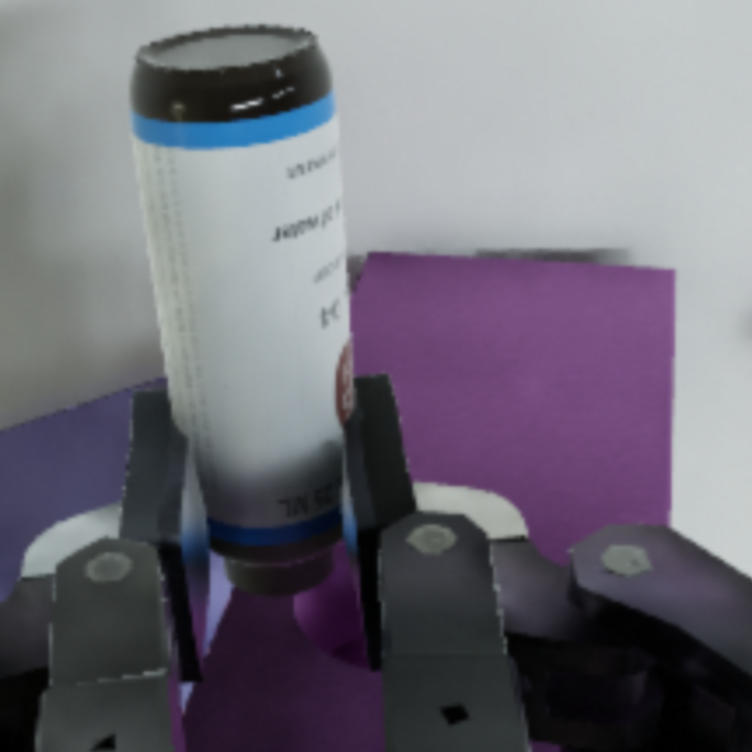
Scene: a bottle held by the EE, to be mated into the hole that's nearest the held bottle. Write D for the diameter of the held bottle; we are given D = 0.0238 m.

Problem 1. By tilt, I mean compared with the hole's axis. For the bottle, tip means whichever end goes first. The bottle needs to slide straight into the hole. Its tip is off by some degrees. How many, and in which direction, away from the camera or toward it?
6 degrees, toward the camera.
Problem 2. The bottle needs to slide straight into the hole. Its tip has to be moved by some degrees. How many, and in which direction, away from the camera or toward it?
6 degrees, away from the camera.
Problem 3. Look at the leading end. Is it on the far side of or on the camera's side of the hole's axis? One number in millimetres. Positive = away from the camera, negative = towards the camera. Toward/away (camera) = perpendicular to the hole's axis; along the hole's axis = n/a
-1
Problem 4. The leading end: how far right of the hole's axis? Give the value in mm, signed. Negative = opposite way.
-16
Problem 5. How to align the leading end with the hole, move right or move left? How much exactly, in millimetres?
Right, 16 mm
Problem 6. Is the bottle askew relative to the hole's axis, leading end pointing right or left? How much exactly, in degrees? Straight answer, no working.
Right, 1°
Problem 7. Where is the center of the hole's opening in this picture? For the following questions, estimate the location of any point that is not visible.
(391, 598)
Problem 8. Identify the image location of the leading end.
(279, 562)
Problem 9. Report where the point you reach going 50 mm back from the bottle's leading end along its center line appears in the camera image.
(245, 226)
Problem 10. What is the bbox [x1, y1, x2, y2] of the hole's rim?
[293, 534, 489, 670]
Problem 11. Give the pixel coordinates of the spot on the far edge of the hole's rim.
(384, 534)
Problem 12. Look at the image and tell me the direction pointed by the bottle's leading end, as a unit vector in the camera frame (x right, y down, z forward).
[0.08, 0.85, 0.52]
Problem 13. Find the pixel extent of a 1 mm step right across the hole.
6.9
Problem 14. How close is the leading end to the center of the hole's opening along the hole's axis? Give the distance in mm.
9 mm
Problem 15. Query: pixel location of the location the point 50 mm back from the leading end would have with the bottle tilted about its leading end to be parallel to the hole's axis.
(249, 245)
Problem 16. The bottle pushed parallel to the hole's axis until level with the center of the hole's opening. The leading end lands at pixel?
(284, 608)
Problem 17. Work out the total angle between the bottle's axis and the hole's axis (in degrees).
7°
